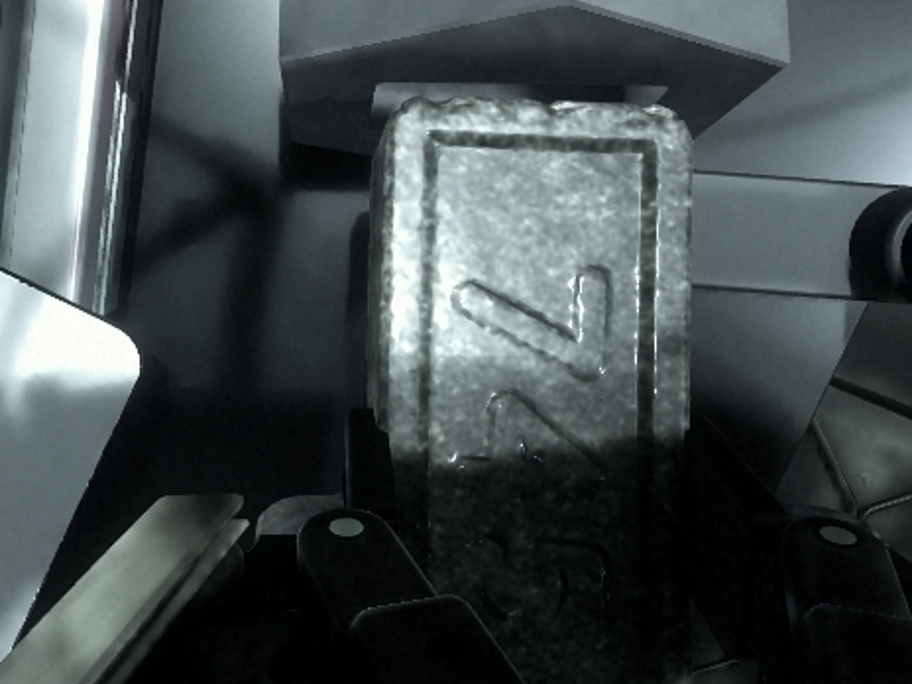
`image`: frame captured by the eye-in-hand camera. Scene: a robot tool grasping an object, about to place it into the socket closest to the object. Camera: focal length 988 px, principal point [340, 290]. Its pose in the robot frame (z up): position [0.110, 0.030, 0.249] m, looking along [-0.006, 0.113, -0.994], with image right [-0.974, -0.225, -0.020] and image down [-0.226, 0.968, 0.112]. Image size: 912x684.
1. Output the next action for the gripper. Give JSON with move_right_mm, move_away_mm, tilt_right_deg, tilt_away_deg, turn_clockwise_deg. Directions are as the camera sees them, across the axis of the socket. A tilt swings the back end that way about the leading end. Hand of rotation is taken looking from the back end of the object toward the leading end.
{"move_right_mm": -2.2, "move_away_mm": 10.7, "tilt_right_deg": 1, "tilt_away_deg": -3, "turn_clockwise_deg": -1}
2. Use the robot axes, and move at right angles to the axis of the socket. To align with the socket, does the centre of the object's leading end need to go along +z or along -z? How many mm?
10.6 mm -z
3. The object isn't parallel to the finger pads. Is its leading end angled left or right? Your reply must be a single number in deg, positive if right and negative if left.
0
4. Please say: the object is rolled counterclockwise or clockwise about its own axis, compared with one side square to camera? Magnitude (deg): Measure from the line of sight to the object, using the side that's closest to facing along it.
12° clockwise
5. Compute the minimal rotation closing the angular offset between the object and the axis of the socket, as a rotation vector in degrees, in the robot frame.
[3, 0, 1]
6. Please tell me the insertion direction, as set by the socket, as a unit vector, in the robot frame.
[0.21, -0.95, -0.24]
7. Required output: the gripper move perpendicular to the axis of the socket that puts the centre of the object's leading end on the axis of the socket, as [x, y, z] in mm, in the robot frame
[-0.1, 2.7, -10.6]
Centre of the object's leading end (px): [521, 113]
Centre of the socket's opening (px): [508, 110]
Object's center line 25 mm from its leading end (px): [520, 254]
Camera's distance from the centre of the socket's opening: 19.0 cm
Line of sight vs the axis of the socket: 72°
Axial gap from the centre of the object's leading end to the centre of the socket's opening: 4.1 mm
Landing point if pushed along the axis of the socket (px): [520, 90]
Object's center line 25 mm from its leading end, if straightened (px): [522, 253]
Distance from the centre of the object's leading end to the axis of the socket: 10.9 mm
